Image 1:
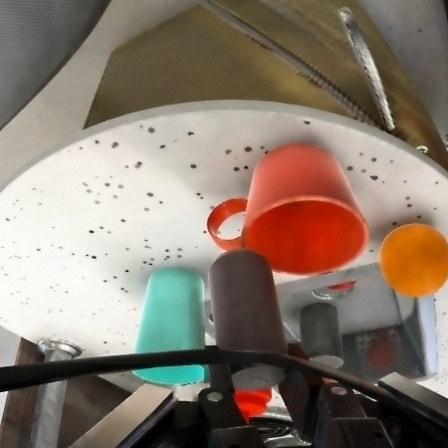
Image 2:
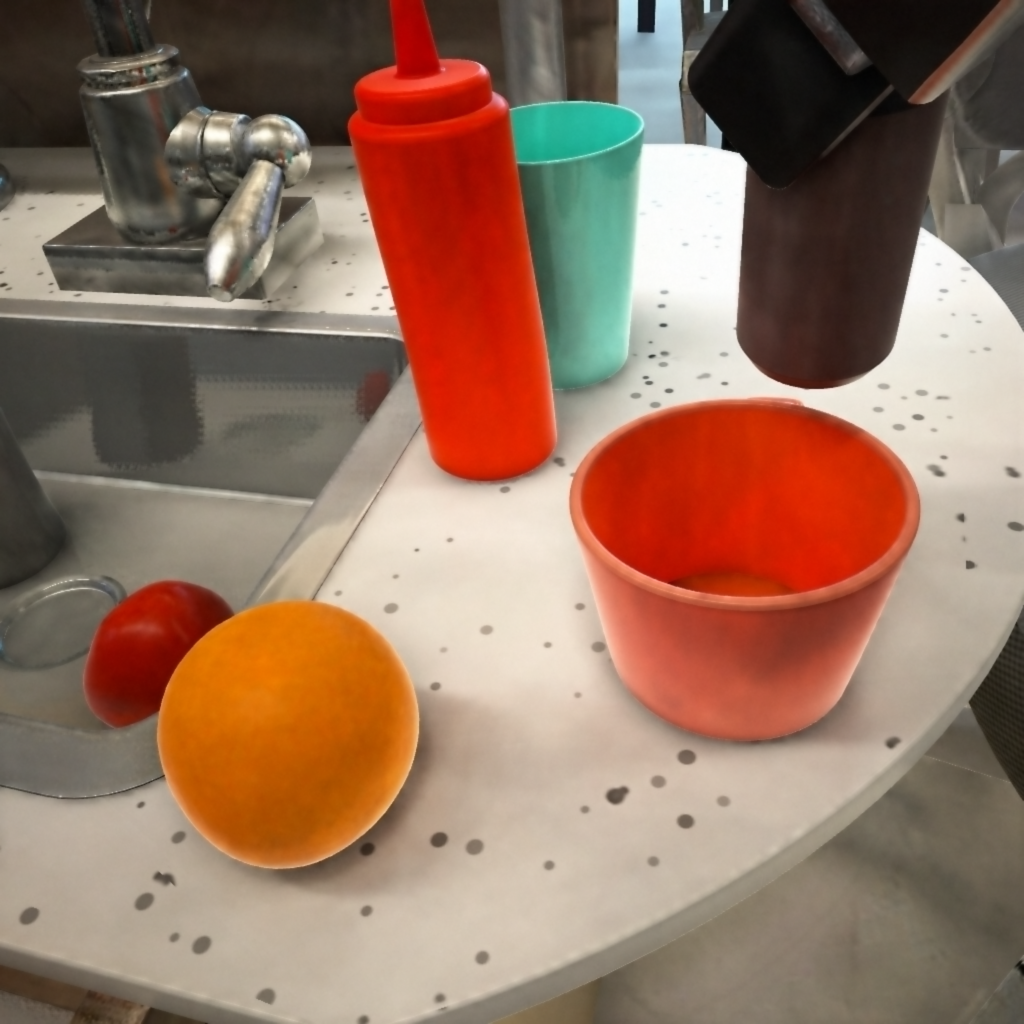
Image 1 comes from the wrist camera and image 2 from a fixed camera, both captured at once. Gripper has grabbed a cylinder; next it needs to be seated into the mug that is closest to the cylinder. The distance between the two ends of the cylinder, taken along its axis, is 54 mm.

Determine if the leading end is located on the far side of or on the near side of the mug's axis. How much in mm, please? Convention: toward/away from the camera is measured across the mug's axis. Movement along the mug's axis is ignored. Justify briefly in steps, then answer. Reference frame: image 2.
Image 2: leading end at (812, 348), mug at (737, 489)
Image 1: leading end at (238, 265), mug at (305, 240)
Let g be the gap along the axis, d the offset away from image 2's camera, and s the offset to the right in image 2
s ≈ 10.3 mm
In image 2 it looks 26.5 mm out along the axis: 0.79 g + 0.61 d - 0.02 s = 26.5
In image 1 it looks -30.1 mm across the axis (right is positive): -0.97 d - 0.26 s = -30.1
Solving: g = 12.0 mm, d = 28.3 mm
So: 28.3 mm to the far side

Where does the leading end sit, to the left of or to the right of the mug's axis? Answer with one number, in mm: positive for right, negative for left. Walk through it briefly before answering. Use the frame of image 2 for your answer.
Leading end at (812, 348), mug at (737, 489)
Gap along the axis ≈ 11.9 mm
Pushed straight in, it lands at (805, 403)
Its miss has a component of 58.9 px right
Scale that way ≈ 5.72 px/mm
Offset = 58.9 / 5.72 = 10.3 mm
So: 10.3

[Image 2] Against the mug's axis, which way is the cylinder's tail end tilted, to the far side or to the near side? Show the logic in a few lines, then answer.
If it were straight, the cylinder would be seen about 61° from end-on
It's seen about 52° from end-on
Its tail end leans 61 - 52 = 9° to the near side, so its leading end points to the far side
So: Near side

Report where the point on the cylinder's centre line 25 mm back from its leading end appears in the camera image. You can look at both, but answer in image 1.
(246, 313)

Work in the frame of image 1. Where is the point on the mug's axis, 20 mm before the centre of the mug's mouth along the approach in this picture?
(309, 278)

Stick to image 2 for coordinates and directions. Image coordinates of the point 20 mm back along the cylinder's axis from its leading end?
(825, 253)

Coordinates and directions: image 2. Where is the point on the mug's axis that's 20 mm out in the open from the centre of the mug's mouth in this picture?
(744, 389)

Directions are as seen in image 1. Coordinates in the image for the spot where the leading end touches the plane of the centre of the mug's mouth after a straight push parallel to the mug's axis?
(238, 243)
